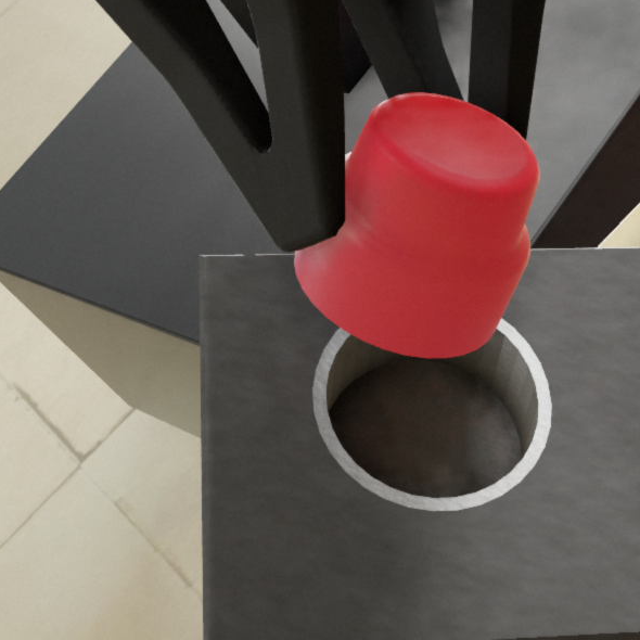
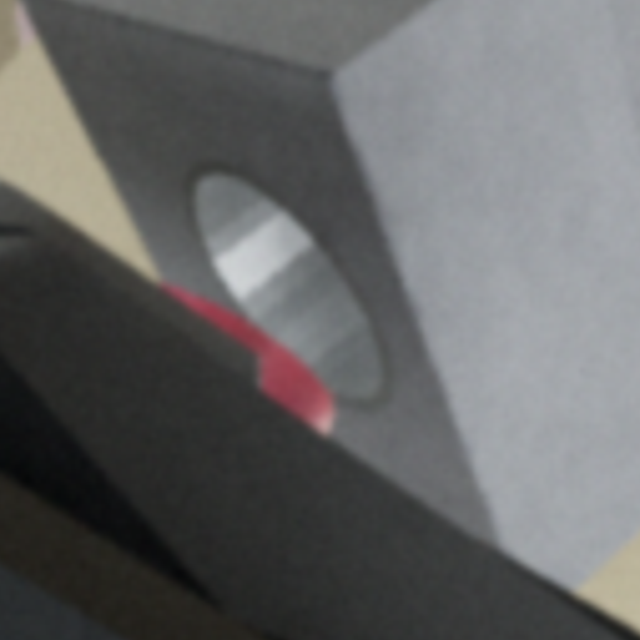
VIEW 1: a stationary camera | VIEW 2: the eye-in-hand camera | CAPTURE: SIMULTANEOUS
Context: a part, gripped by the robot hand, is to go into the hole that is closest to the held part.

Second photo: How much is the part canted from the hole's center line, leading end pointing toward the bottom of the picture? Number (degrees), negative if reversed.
-21

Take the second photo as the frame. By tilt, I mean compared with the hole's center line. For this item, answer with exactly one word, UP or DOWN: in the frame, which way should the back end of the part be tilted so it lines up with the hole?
UP

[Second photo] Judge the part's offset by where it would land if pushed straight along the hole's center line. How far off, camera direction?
12 mm too close to the camera.

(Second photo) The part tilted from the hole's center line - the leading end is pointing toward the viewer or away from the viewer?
away

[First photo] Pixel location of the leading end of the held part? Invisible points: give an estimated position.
(396, 288)

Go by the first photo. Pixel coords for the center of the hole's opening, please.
(433, 397)

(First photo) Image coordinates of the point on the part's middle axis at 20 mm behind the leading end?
(437, 189)

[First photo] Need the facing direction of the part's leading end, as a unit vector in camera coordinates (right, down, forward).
[-0.32, 0.77, 0.55]

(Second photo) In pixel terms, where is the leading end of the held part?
(202, 355)

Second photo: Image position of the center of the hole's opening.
(284, 289)

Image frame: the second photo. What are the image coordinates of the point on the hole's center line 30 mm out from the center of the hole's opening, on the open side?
(104, 430)

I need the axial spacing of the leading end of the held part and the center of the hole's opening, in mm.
18

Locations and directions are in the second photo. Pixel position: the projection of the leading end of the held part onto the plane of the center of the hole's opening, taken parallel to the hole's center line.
(313, 269)

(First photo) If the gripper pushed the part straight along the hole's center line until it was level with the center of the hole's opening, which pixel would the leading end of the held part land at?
(387, 346)

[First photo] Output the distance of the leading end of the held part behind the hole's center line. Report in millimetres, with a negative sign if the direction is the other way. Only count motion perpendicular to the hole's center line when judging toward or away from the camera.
+8

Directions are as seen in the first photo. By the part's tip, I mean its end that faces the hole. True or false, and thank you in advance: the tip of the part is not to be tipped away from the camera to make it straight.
False

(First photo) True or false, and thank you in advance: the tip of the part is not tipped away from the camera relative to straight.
True
